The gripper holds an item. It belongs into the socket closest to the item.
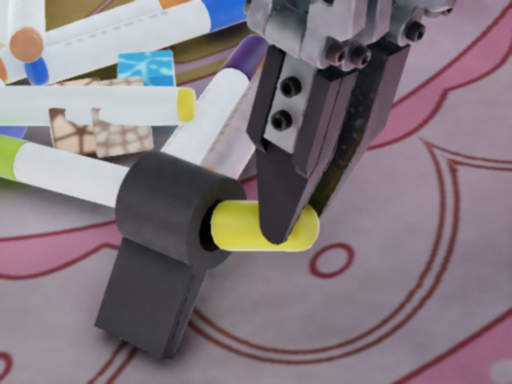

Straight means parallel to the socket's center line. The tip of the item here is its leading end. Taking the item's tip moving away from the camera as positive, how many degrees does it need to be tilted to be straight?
-8°
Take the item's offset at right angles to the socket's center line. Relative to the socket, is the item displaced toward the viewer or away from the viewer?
Toward the viewer
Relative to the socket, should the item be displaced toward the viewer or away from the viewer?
Away from the viewer
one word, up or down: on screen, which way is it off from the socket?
up
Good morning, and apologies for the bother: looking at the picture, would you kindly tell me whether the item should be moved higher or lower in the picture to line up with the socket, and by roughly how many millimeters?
Lower, by 0.7 mm
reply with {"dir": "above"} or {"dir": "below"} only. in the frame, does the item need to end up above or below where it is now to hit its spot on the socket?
{"dir": "below"}
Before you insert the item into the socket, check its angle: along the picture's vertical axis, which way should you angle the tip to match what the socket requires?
Up
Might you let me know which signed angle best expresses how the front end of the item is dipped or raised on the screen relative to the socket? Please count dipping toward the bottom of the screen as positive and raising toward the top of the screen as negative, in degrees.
+16°
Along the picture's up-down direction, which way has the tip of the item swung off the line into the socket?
Downward
